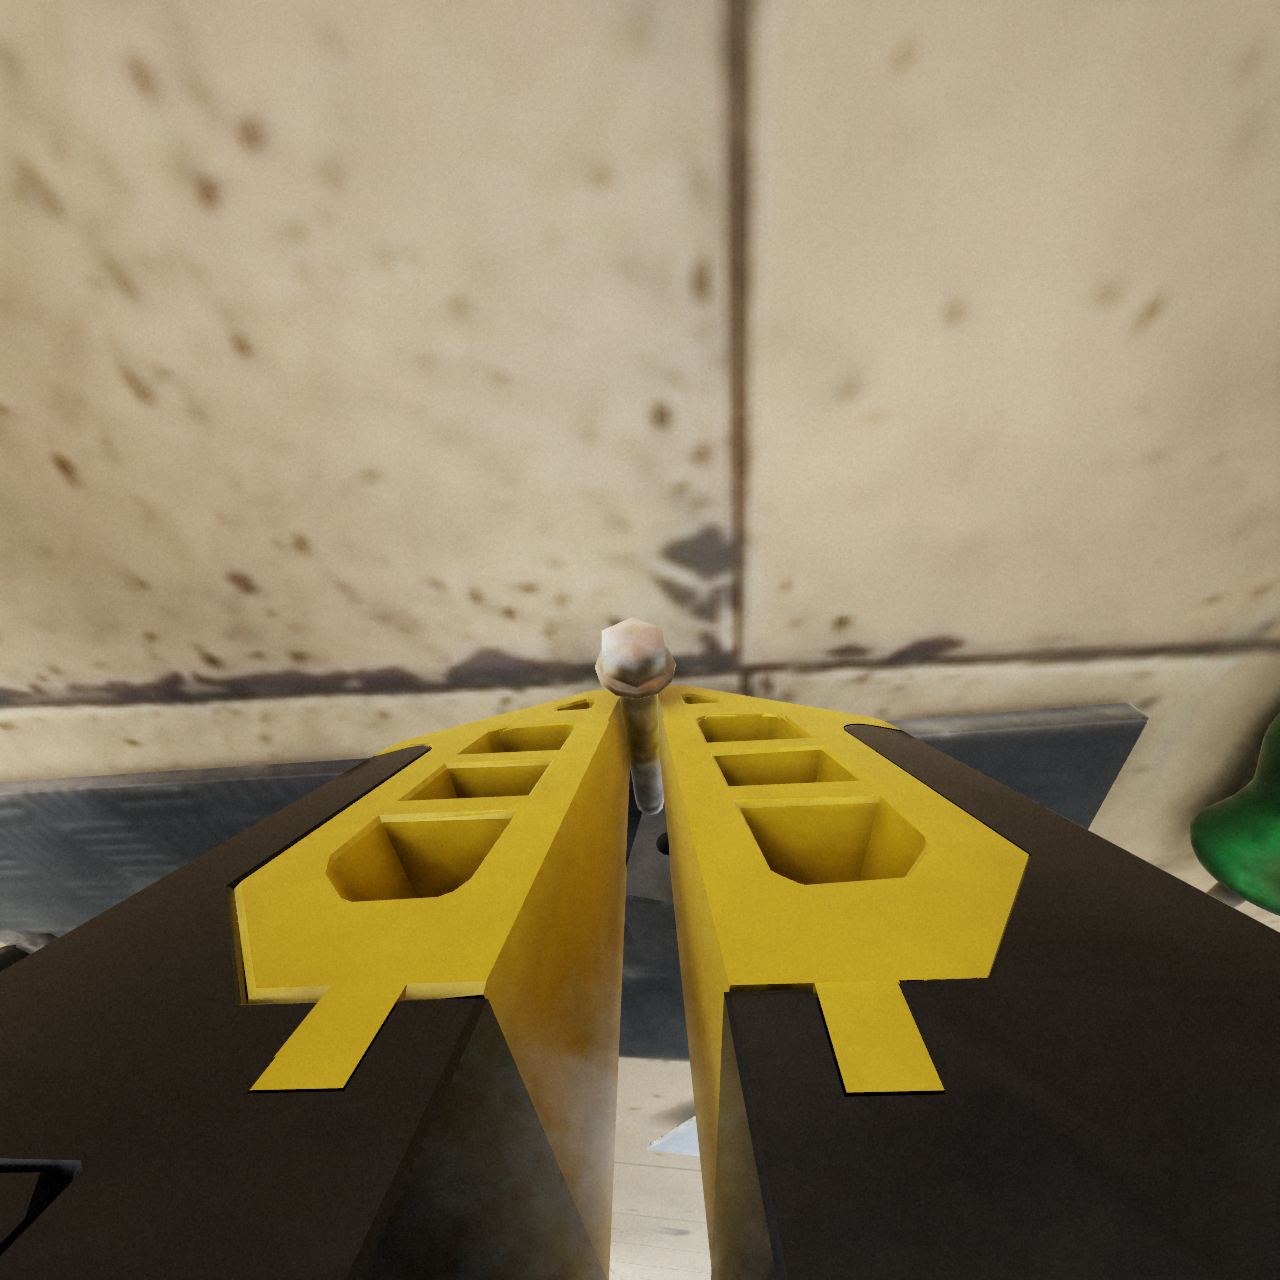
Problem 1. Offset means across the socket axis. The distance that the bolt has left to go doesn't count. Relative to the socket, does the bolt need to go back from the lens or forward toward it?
Back from the lens, 2 mm.
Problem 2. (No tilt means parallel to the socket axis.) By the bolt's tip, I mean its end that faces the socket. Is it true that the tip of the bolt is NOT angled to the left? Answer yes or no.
no
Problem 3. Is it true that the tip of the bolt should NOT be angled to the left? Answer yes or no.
yes
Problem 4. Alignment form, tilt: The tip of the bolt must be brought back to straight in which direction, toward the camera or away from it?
The tip must be brought back 16.2° toward the camera.
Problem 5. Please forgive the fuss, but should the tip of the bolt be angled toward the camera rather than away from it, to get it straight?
Yes
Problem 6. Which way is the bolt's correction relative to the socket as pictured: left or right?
Right
